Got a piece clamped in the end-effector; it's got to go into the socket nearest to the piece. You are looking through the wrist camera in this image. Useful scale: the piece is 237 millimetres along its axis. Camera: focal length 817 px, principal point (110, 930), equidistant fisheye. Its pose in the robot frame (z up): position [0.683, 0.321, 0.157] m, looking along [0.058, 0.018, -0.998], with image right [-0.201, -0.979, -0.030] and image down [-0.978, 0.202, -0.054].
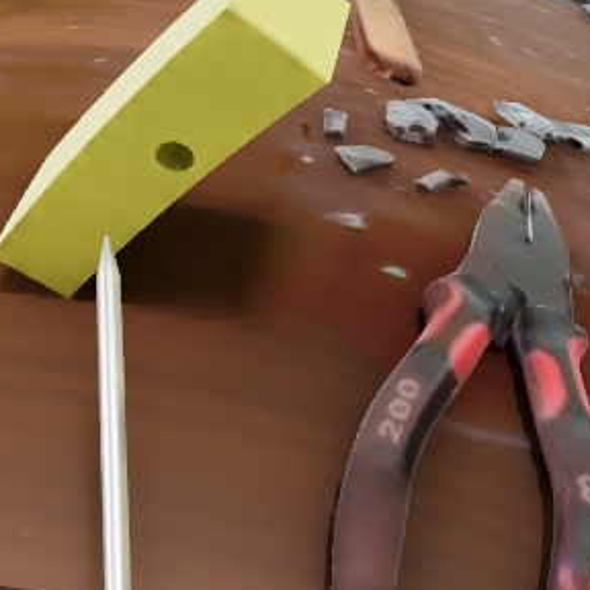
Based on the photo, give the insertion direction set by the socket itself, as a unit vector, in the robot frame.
[0.90, -0.44, 0.00]
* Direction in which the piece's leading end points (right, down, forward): [-0.03, -0.98, -0.19]
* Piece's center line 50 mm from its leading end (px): (113, 458)
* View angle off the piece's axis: 52°
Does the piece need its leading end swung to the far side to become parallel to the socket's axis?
Yes
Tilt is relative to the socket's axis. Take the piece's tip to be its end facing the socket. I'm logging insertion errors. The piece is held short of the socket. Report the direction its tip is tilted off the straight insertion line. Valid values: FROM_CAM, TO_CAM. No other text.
TO_CAM
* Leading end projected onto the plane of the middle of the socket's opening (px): (145, 158)
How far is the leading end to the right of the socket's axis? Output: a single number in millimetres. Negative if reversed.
-5.4
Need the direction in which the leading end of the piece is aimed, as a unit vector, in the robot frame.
[0.95, -0.18, 0.24]
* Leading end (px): (106, 236)
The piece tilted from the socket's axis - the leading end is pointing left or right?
Left
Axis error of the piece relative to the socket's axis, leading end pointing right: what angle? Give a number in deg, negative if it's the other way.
-19
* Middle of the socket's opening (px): (174, 156)
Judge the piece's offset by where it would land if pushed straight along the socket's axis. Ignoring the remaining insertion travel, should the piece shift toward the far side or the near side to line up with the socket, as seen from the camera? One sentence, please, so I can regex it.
It should shift toward the near side.
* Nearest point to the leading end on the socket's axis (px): (138, 235)
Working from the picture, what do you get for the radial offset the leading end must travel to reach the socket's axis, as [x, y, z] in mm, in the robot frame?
[-2.7, -5.5, 1.5]
